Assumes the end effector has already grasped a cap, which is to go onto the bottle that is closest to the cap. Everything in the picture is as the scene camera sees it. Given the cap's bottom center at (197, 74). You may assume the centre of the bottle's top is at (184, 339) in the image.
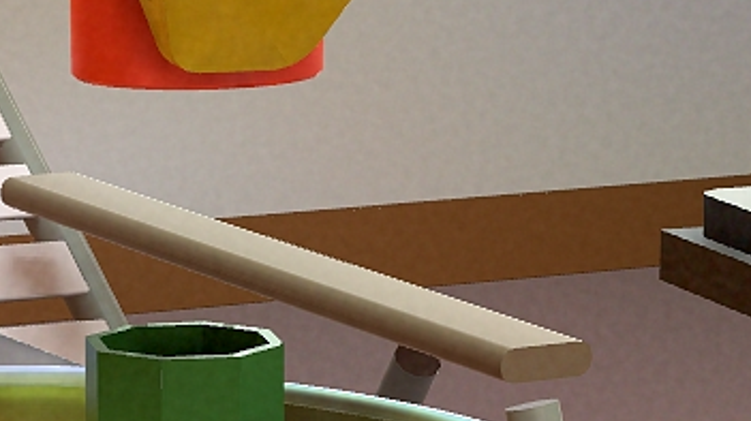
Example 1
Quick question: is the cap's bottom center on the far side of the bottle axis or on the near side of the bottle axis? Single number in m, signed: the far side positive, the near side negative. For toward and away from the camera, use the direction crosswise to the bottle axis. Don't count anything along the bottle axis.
0.001
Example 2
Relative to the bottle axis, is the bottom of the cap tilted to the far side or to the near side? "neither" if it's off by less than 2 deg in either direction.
neither
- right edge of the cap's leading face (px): (323, 72)
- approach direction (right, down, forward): [0.01, 0.98, 0.20]
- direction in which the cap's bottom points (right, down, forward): [0.02, 0.98, 0.19]
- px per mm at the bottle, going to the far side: 1.7
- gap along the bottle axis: 0.029 m
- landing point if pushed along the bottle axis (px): (197, 338)
